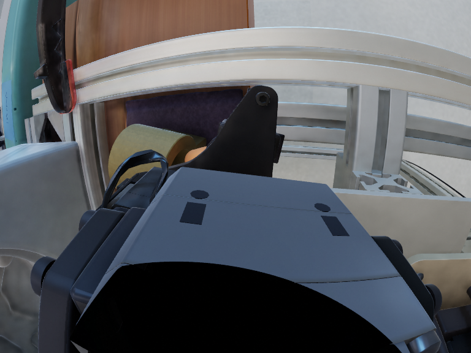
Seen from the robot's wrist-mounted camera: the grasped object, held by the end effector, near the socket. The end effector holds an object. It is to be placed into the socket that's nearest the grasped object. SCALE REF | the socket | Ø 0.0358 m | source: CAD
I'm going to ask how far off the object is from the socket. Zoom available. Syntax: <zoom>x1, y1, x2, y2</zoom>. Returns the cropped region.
<zoom>110, 80, 240, 210</zoom>
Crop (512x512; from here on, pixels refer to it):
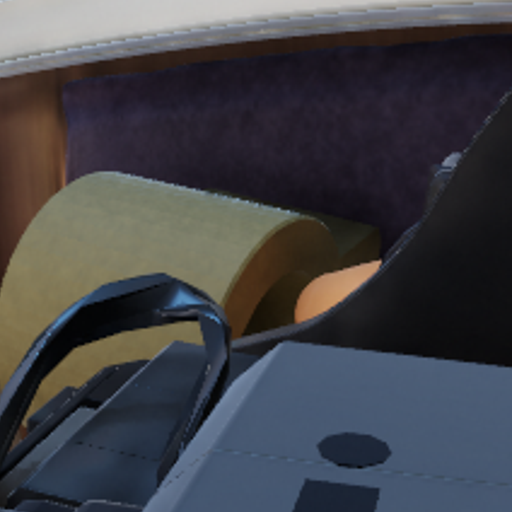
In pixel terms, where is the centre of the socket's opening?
x=278, y=365
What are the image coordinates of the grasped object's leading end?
x=301, y=306
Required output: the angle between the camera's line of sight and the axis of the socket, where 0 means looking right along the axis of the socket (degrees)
66
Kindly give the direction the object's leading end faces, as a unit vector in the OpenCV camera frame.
[-0.93, -0.24, 0.29]
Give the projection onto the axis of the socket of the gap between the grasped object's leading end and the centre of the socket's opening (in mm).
4.8
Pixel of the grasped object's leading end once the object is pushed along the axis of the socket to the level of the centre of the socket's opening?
x=277, y=300
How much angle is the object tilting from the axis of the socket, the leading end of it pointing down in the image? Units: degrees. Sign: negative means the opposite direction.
1
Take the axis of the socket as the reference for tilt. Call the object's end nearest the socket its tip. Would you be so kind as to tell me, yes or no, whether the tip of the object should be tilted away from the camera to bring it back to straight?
No
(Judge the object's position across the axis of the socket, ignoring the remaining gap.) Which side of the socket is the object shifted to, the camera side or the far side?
The camera side, 8.0 mm.
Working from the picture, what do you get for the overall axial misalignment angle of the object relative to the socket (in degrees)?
6
